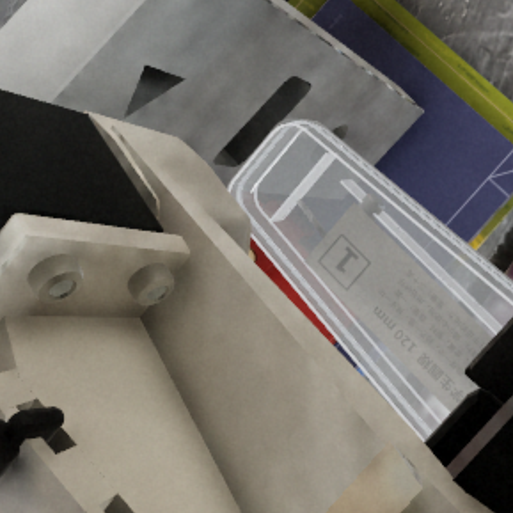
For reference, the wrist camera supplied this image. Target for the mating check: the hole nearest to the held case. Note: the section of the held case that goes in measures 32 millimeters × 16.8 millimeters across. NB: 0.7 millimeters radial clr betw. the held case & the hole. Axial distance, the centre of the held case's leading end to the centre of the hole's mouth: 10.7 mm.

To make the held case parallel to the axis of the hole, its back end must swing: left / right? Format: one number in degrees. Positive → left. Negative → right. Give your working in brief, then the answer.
Leading end at [263, 152]
50 mm back along its center line: [396, 286]
If it were straight, that would be at [394, 288]
The difference has a component of 3.2 px right
At about 4.07 px/mm, that's 3.2 / 4.07 = 0.8 mm
Its back end leans asin(0.8 / 50) = 1° that way, so its leading end points left
Answer: 1

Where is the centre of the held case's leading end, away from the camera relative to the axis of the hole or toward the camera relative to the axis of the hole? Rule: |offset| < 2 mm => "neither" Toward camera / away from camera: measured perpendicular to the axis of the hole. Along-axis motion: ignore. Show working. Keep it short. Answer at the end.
Leading end at [263, 152], hole at [264, 122]
Gap along the axis ≈ 10.7 mm
Pushed straight in, it lands at [237, 126]
Its miss has a component of 15.9 px toward the camera
Scale that way ≈ 1.41 px/mm
Offset = 15.9 / 1.41 = 11.3 mm
Answer: Toward

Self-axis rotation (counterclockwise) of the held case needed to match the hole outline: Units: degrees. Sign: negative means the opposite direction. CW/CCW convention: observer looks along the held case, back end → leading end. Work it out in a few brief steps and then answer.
Across its leading end, its midline runs from [233, 189] to [293, 115]
Matched to the hole, that would run from [230, 189] to [295, 116]
So it's rolled about 7° counterclockwise
Answer: -7

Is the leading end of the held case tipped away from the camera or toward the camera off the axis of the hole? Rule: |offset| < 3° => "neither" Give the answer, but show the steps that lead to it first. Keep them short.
If it were straight, the held case would be seen about 70° from end-on
It's seen about 69° from end-on
Its back end leans 70 - 69 = 1° toward the camera, so its leading end points away from the camera
Answer: neither
